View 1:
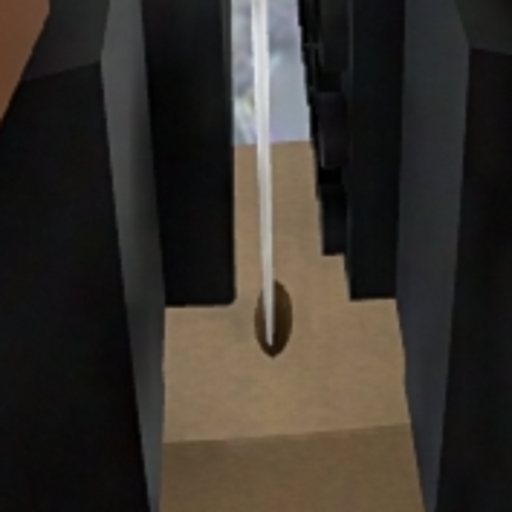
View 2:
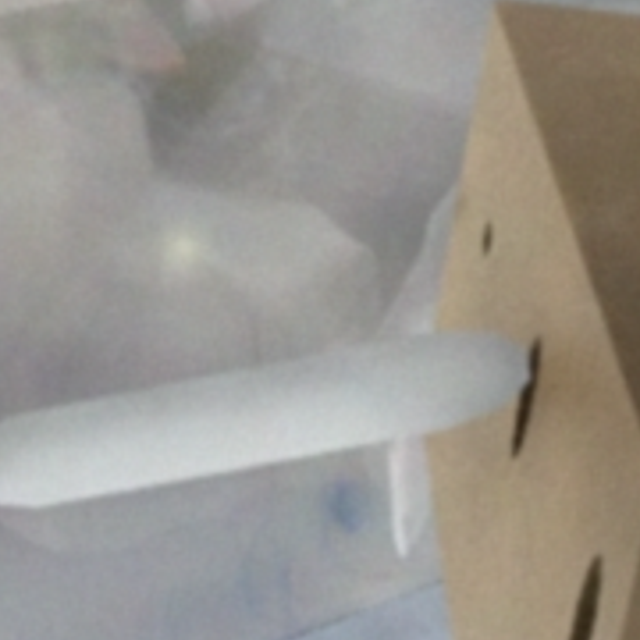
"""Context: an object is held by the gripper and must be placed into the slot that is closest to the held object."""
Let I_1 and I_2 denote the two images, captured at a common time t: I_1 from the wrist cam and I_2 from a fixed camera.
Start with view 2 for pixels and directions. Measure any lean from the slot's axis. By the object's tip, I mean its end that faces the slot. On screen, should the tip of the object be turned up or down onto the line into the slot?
down
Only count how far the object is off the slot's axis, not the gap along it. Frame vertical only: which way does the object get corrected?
Toward the bottom
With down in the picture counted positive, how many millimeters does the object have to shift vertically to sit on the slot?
2 mm
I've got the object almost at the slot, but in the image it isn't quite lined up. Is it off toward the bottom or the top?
top
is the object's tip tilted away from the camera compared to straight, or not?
no
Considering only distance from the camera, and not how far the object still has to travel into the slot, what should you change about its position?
Move it farther from the camera
